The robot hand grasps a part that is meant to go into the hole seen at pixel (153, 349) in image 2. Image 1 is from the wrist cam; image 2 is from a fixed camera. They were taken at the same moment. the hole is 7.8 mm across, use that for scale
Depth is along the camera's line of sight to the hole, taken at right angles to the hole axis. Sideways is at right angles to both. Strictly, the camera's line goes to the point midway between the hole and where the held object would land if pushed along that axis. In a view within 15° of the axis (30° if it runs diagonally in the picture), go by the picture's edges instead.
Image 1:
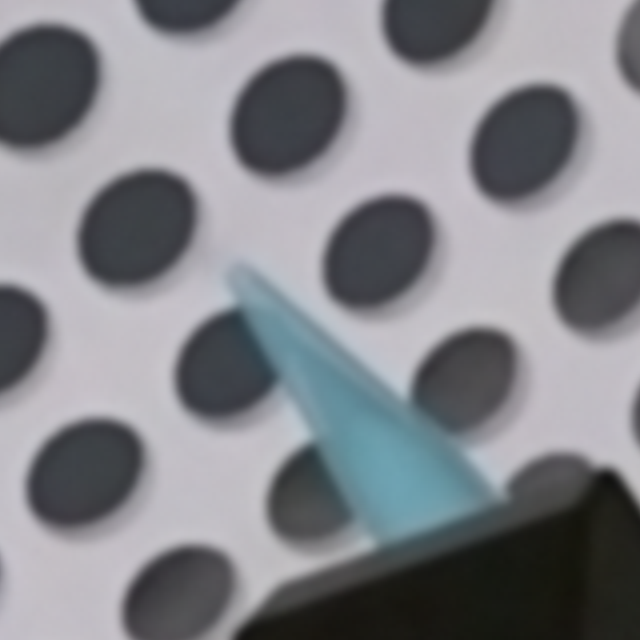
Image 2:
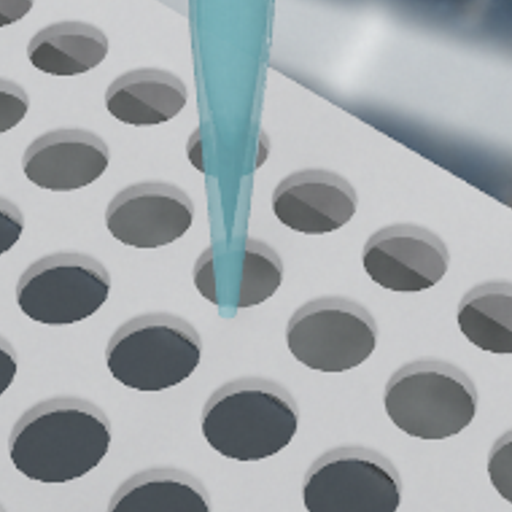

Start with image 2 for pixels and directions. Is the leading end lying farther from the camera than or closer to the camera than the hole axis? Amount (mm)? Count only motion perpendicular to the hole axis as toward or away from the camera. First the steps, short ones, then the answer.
Image 2: leading end at (227, 311), hole at (153, 349)
Image 1: leading end at (238, 274), hole at (238, 369)
Let g be the gap along the axis, d the offset away from image 2's camera, and s the offset to the right in image 2
s ≈ 6.1 mm
In image 2 it looks 2.5 mm out along the axis: 0.6 g + 0.8 d - 0.03 s = 2.5
In image 1 it looks -4.0 mm out along the axis: 0.51 g - 0.68 d - 0.52 s = -4.0
Solving: g = 1.4 mm, d = 2.3 mm
So: 2.3 mm farther
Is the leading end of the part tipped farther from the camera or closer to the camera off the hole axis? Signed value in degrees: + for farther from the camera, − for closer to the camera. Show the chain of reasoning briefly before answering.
If it were straight, the part would be seen about 38° from end-on
It's seen about 42° from end-on
Its back end leans 42 - 38 = 4° farther from the camera, so its leading end points closer to the camera
So: -4
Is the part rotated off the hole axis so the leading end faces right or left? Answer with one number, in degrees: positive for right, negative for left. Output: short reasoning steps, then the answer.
Leading end at (227, 311)
30 mm back along its center line: (232, 37)
If it were straight, that would be at (230, 56)
The difference has a component of 3.1 px right
At about 13.61 px/mm, that's 3.1 / 13.61 = 0.2 mm
Its back end leans asin(0.2 / 30) = 0° that way
So: 0
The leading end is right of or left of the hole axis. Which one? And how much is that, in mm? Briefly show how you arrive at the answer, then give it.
Leading end at (227, 311), hole at (153, 349)
Gap along the axis ≈ 1.5 mm
Pushed straight in, it lands at (227, 322)
Its miss has a component of 74.1 px right
Scale that way ≈ 12.08 px/mm
Offset = 74.1 / 12.08 = 6.1 mm
So: 6.1 mm right
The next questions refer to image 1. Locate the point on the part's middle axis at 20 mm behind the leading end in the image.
(350, 409)
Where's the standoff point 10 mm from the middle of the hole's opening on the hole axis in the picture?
(302, 439)
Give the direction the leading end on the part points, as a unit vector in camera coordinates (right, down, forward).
[-0.28, -0.38, 0.88]
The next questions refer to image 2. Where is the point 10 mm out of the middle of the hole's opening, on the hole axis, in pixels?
(151, 272)
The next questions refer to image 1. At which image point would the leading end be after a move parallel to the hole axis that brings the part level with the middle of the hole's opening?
(229, 264)
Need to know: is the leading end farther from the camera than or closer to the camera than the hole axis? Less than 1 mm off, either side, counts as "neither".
closer
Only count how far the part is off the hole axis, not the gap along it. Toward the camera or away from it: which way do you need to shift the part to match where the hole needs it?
Away
